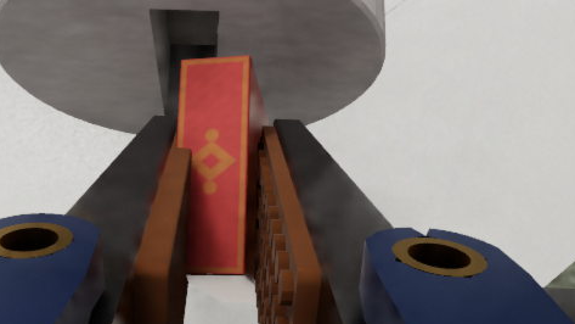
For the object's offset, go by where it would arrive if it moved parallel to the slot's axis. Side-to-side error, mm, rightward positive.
9.9 mm

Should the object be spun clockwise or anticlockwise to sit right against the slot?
clockwise

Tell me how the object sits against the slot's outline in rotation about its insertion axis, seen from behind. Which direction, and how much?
Counterclockwise, 12 degrees

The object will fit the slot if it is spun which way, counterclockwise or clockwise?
clockwise

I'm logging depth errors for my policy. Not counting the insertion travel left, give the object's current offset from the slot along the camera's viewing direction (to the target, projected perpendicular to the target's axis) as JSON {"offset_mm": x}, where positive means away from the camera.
{"offset_mm": -9.6}
